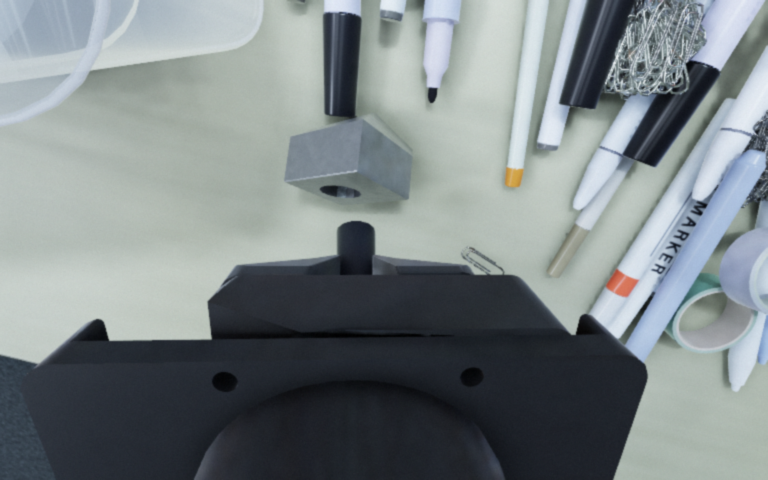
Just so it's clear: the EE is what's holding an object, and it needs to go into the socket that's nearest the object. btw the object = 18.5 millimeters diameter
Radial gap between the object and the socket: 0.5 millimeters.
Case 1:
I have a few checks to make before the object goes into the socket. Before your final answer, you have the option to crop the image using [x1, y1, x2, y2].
[250, 160, 410, 320]
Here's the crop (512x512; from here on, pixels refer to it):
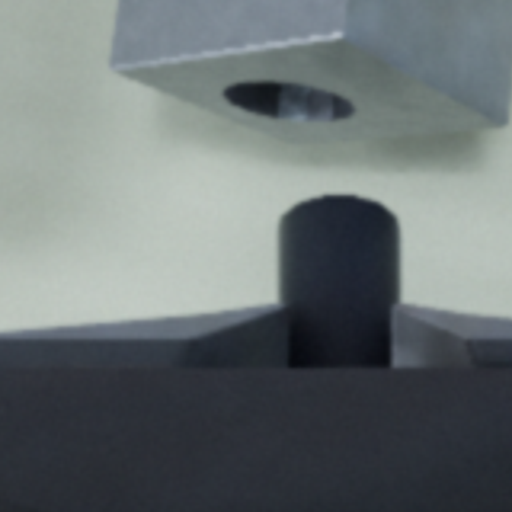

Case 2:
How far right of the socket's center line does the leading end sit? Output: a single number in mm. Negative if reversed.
9.2

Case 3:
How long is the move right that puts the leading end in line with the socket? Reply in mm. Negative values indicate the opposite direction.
-9.2

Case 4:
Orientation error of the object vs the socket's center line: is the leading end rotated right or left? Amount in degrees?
Left, 5.0°

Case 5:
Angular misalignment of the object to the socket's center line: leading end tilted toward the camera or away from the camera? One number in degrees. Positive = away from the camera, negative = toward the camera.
23.8

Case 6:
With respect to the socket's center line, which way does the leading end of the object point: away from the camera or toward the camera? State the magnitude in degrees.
Away, 23.8°
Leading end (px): (338, 229)
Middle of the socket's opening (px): (289, 102)
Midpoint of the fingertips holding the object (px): (340, 349)
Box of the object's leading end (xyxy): [275, 193, 401, 262]
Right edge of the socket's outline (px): (356, 111)
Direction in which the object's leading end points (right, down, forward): [-0.05, -0.84, 0.54]
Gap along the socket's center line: 17.0 mm
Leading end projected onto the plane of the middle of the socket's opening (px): (350, 118)
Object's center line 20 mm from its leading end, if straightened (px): (323, 365)
